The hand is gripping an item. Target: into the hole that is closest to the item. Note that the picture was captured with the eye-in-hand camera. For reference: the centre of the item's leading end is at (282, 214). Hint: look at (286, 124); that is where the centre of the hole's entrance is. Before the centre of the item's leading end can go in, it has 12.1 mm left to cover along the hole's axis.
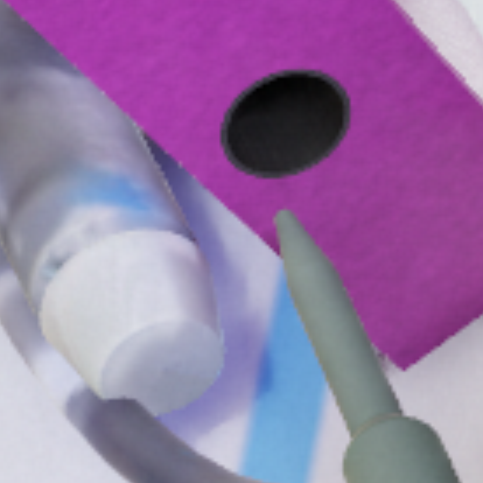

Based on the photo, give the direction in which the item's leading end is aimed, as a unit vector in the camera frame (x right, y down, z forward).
[-0.36, -0.72, 0.59]
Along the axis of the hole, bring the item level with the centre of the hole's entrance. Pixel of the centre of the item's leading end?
(234, 116)
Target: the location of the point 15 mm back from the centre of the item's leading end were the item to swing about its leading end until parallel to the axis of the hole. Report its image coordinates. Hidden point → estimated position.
(347, 345)
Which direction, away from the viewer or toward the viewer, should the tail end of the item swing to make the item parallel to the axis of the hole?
away
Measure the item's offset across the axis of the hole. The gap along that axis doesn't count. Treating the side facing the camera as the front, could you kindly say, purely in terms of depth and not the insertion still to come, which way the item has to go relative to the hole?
Toward the back
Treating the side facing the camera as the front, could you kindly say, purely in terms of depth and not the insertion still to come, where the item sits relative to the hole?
In front of it
